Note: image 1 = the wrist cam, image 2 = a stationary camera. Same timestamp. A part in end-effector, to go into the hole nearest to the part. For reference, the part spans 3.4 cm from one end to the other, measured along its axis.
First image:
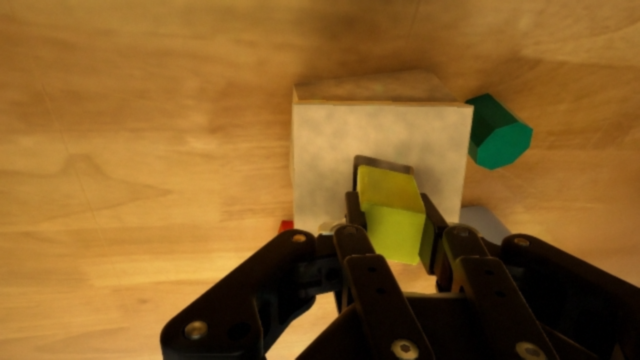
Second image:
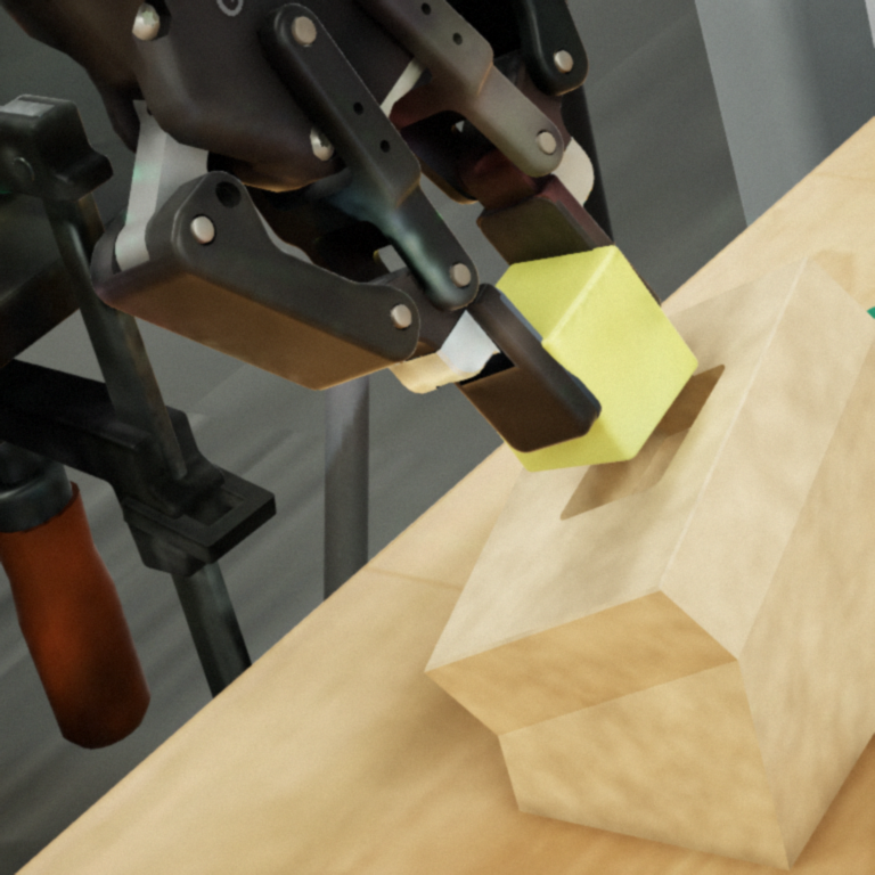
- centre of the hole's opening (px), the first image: (382, 189)
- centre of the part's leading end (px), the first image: (383, 193)
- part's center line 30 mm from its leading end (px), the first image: (390, 229)
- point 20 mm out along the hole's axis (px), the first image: (386, 201)
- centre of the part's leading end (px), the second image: (613, 418)
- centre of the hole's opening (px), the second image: (641, 442)
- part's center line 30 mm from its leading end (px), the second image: (538, 315)
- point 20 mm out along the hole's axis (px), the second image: (575, 381)
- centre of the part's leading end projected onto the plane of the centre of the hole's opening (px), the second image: (641, 443)
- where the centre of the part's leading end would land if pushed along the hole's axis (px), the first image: (382, 188)
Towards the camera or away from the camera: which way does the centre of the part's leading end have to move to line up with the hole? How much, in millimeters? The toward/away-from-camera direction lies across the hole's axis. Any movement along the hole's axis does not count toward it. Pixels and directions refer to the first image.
0 mm
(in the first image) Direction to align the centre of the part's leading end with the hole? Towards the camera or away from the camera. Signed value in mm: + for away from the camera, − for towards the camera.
0
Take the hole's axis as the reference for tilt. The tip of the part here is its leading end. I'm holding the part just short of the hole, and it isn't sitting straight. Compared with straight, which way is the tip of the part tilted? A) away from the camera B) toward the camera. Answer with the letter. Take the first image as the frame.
B
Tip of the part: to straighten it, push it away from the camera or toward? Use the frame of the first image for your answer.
Away
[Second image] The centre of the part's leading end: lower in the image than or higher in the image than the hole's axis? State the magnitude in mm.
0 mm
